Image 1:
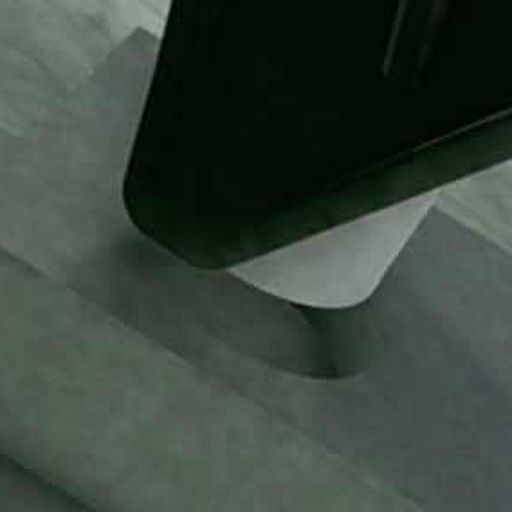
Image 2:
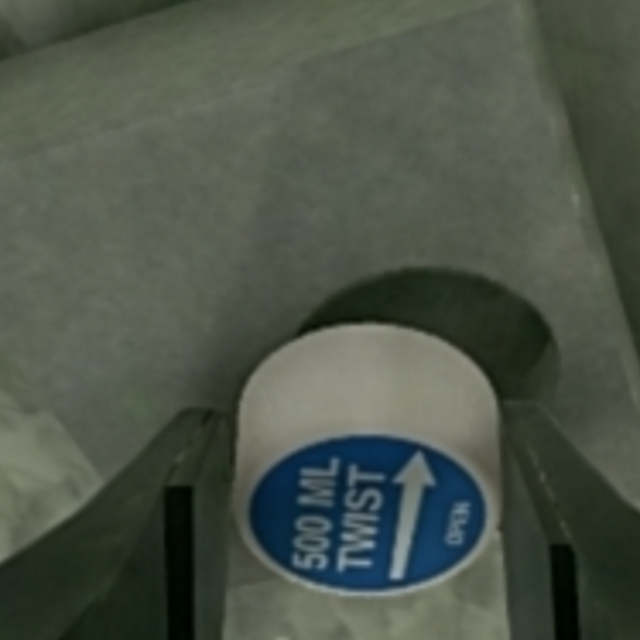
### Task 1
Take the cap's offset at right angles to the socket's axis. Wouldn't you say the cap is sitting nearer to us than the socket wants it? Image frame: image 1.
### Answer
No
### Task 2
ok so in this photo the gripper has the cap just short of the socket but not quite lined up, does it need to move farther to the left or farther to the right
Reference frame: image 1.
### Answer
farther to the right
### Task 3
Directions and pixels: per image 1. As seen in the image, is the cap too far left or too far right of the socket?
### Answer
Too far left
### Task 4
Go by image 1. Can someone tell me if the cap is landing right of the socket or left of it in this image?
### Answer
It's landing left of it.
